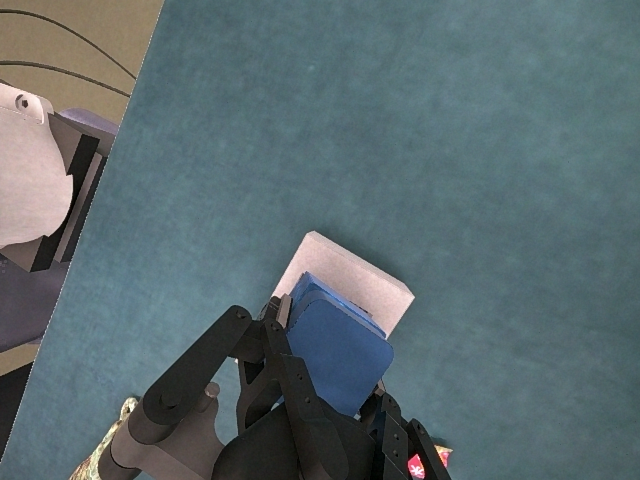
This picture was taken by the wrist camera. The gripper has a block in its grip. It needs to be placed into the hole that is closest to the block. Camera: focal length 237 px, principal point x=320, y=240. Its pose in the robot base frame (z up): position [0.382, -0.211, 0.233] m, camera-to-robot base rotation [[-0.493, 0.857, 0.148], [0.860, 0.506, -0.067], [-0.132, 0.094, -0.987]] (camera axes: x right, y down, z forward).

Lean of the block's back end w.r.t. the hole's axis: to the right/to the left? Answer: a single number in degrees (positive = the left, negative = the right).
-15
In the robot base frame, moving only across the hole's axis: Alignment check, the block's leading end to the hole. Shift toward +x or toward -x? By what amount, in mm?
7.2 mm +x
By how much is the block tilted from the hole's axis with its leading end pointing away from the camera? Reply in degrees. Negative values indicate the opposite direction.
7
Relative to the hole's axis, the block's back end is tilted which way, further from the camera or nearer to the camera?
Nearer
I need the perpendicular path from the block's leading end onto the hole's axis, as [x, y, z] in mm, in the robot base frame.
[7.2, 3.8, 0.0]
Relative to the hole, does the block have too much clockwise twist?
Yes.
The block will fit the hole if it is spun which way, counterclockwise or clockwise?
counterclockwise
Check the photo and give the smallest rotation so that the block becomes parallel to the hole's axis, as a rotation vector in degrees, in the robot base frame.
[13, 10, 0]
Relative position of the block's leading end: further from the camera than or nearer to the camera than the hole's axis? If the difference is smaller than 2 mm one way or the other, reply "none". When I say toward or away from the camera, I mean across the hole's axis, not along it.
Nearer
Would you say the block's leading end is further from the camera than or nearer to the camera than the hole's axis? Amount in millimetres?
7.8 mm nearer
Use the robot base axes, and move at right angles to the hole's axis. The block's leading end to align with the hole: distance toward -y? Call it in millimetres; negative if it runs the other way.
-3.8
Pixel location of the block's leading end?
x=314, y=325
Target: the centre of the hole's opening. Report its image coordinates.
x=317, y=326
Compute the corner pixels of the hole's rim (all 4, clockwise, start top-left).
x=302, y=272, x=373, y=315, x=331, y=379, x=264, y=336
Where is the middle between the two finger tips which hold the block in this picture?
x=320, y=333
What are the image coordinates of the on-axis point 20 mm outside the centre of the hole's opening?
x=313, y=338
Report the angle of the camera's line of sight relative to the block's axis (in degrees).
24
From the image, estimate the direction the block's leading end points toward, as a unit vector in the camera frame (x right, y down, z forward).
[-0.15, -0.06, 0.99]
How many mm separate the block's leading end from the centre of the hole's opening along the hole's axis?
15.7 mm
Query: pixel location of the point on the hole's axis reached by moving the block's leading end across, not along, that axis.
x=314, y=335
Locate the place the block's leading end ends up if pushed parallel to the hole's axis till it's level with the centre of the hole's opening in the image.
x=317, y=317
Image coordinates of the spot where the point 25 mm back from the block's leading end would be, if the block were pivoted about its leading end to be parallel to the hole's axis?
x=308, y=342
